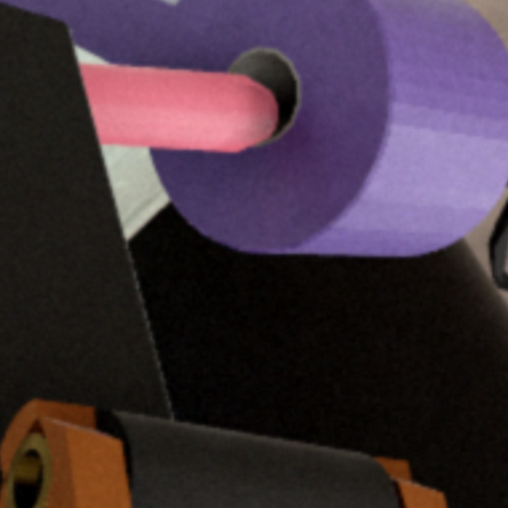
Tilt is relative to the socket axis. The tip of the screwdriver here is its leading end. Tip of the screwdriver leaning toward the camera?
Yes
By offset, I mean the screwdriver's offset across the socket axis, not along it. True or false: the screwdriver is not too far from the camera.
True
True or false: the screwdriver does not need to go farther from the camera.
False
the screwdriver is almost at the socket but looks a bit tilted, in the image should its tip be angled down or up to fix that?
its tip should be angled down.
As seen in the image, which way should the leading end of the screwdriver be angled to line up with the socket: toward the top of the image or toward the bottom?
bottom
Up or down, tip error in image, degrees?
Up 2°
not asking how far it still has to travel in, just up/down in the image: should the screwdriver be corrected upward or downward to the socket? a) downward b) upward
b
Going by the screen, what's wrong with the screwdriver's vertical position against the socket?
It's low
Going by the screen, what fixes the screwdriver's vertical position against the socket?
Bring it higher
